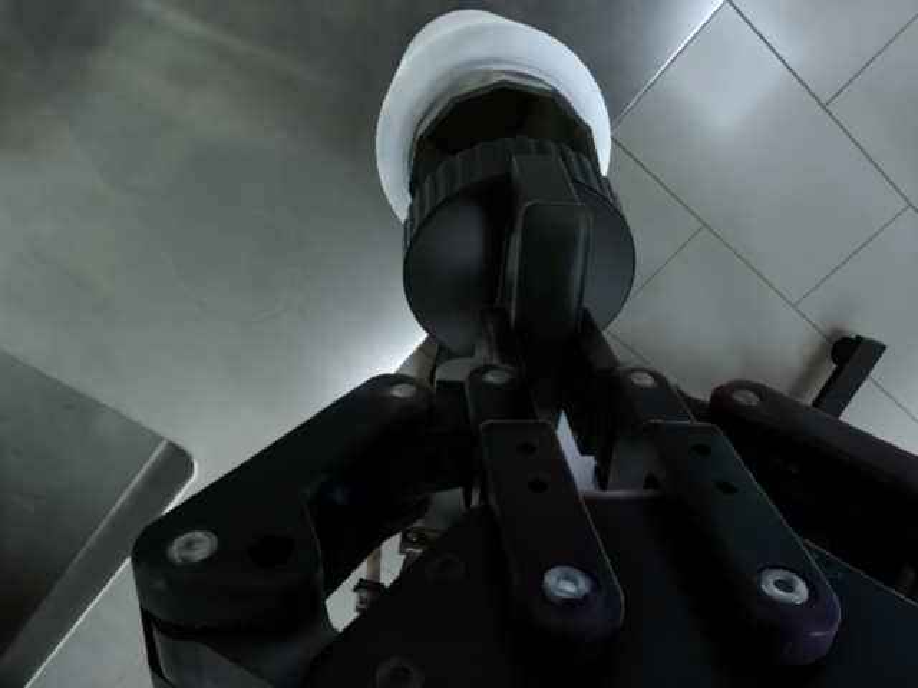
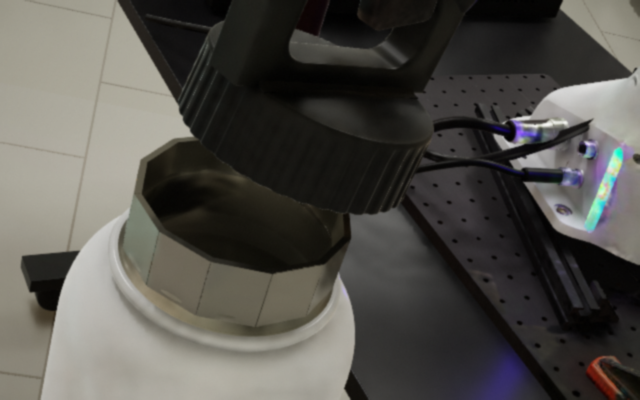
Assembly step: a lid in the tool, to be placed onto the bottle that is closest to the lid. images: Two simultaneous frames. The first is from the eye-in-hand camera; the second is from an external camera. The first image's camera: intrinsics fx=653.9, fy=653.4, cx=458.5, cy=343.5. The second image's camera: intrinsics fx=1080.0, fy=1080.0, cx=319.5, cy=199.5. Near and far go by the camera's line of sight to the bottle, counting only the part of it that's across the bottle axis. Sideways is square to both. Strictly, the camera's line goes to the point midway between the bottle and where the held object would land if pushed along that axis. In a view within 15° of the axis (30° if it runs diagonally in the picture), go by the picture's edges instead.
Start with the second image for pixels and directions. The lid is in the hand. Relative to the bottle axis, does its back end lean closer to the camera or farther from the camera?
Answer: Farther
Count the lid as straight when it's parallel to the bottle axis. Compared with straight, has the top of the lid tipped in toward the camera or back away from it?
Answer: It has tipped 9.2 degrees back away from the camera.
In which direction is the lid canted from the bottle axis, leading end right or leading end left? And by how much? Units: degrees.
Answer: Left, 7.4°
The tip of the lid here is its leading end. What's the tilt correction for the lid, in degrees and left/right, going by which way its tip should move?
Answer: 7.4° right
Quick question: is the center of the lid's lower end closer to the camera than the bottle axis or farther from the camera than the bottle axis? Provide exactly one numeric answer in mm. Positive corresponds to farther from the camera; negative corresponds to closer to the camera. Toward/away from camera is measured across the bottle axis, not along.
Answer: 12.4
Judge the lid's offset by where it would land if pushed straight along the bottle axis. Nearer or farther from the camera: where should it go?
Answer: nearer
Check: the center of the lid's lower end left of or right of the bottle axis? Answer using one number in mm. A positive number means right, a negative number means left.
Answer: 8.4
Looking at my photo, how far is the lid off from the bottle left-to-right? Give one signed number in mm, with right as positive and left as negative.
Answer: +8.4 mm
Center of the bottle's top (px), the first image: x=505, y=184
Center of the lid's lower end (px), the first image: x=512, y=241
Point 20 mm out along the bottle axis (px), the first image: x=511, y=201
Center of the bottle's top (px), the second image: x=246, y=198
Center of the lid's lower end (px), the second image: x=293, y=145
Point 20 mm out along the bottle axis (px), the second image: x=263, y=139
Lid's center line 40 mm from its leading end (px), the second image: x=352, y=20
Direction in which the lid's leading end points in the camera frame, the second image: [-0.40, 0.82, 0.41]
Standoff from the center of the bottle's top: 13.3 mm
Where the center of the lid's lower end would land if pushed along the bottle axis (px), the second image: x=281, y=183
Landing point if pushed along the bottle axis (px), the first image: x=507, y=228
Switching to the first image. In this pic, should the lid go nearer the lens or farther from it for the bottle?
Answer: Nearer
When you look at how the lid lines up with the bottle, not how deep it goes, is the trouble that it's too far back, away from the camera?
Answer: Yes
